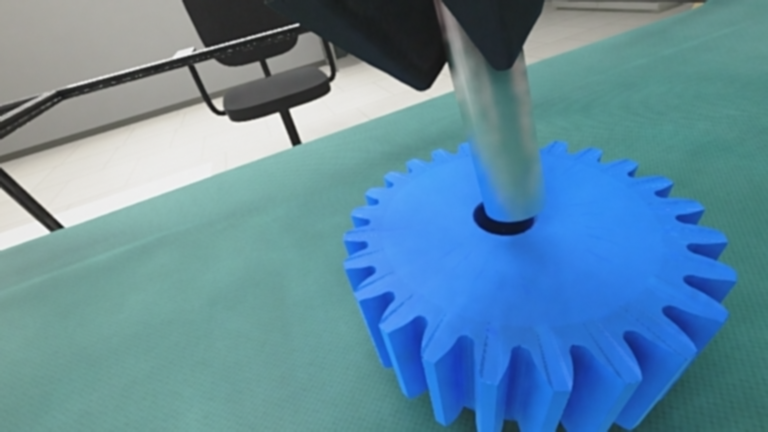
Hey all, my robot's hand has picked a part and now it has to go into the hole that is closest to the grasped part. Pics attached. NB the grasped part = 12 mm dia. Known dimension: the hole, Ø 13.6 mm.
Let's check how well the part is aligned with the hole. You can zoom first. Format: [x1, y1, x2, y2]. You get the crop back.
[350, 0, 720, 370]
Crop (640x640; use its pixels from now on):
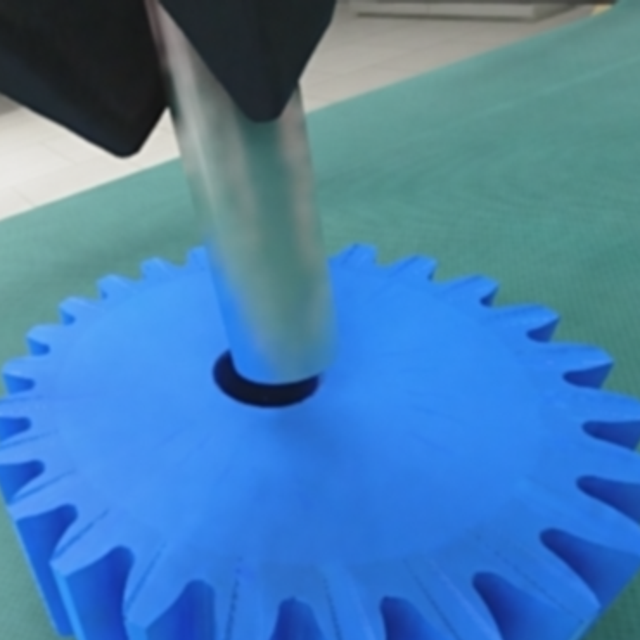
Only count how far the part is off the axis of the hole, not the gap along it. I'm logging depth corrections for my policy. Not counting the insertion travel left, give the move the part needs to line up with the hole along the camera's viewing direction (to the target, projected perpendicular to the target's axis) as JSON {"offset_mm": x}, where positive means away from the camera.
{"offset_mm": 7.3}
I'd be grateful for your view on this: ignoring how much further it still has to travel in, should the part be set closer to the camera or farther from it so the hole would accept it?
farther
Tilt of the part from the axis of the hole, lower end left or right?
Right
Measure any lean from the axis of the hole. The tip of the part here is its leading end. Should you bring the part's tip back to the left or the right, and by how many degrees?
The left, 13.0°
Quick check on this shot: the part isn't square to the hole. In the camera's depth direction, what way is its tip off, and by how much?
Toward the camera, 7.0°
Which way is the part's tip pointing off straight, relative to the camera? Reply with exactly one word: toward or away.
toward
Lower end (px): [286, 357]
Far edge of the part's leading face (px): [288, 333]
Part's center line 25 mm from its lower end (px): [242, 149]
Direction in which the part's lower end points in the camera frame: [0.35, 0.83, 0.43]
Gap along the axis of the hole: 8.4 mm
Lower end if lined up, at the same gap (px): [269, 322]
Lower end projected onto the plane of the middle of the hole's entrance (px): [281, 408]
